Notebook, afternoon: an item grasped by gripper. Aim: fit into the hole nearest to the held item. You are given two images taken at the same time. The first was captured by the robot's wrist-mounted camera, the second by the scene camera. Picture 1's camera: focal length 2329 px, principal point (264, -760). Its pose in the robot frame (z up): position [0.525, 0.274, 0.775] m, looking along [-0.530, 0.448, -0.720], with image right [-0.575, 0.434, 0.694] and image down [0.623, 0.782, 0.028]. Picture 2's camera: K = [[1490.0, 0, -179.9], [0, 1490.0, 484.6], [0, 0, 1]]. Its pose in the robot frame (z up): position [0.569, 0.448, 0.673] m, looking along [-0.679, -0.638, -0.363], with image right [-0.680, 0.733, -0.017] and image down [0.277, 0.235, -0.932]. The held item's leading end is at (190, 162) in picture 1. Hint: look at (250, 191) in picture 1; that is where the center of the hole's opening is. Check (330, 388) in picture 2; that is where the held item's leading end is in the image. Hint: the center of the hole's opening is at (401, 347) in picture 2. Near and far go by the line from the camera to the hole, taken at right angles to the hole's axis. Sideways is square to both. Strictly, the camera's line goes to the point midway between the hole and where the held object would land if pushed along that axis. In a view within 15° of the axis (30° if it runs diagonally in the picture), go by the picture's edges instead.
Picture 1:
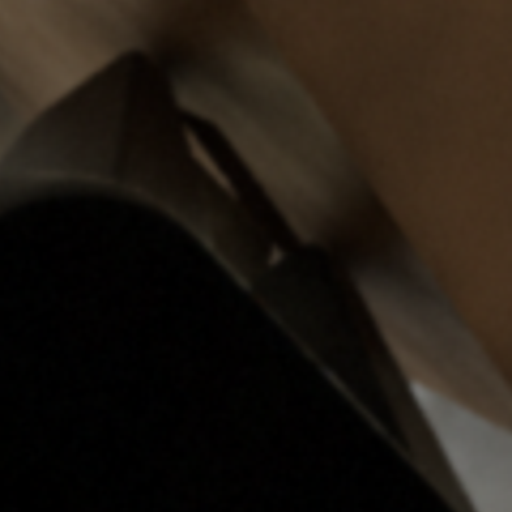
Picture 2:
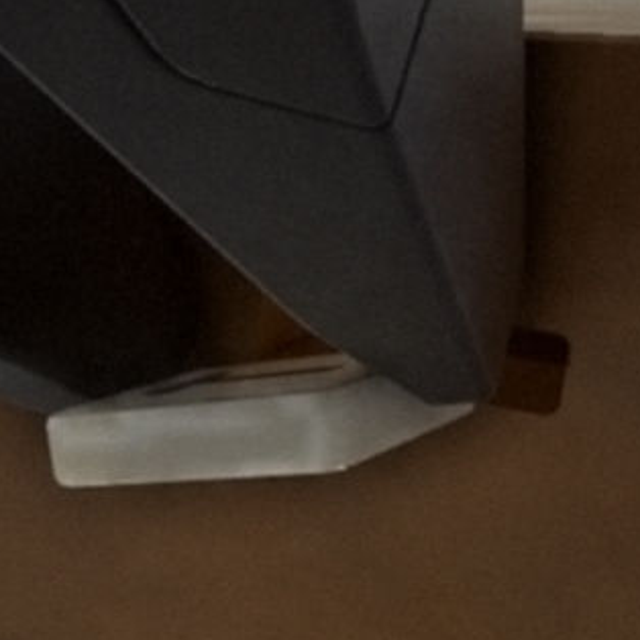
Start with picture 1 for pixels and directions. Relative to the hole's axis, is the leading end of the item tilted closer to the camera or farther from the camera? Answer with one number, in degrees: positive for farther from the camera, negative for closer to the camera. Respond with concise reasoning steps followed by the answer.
If it were straight, the item would be seen about 76° from end-on
It's seen about 72° from end-on
Its back end leans 76 - 72 = 4° closer to the camera, so its leading end points farther from the camera
Answer: 4
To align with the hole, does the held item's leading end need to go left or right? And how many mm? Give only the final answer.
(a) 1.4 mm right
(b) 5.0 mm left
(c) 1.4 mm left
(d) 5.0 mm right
d
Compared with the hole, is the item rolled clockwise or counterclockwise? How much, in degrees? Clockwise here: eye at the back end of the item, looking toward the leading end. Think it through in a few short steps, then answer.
Across its leading end, its midline runs from (112, 79) to (267, 243)
Matched to the hole, that would run from (135, 84) to (243, 236)
So it's rolled about 17° counterclockwise
Answer: 17 degrees counterclockwise
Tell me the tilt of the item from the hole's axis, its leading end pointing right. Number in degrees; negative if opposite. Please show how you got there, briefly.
Leading end at (190, 162)
10 mm back along its center line: (117, 274)
If it were straight, that would be at (111, 272)
The difference has a component of 5.6 px right
At about 13.61 px/mm, that's 5.6 / 13.61 = 0.4 mm
Its back end leans asin(0.4 / 10) = 2° that way, so its leading end points left
Answer: -2
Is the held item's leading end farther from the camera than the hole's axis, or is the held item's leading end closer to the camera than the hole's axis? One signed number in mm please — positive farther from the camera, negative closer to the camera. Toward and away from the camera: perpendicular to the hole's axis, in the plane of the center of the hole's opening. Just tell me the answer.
-0.5
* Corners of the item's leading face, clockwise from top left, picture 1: (96, 78), (127, 80), (284, 246), (250, 240)
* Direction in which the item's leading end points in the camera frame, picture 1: [0.53, -0.61, 0.59]
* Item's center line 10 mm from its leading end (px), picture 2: (256, 414)
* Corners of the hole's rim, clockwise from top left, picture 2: (262, 283), (572, 334), (558, 418), (254, 358)
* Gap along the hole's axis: 1.2 mm
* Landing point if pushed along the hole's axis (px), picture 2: (338, 384)
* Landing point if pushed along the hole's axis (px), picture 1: (200, 148)
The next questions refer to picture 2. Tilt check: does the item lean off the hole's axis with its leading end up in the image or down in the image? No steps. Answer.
Down
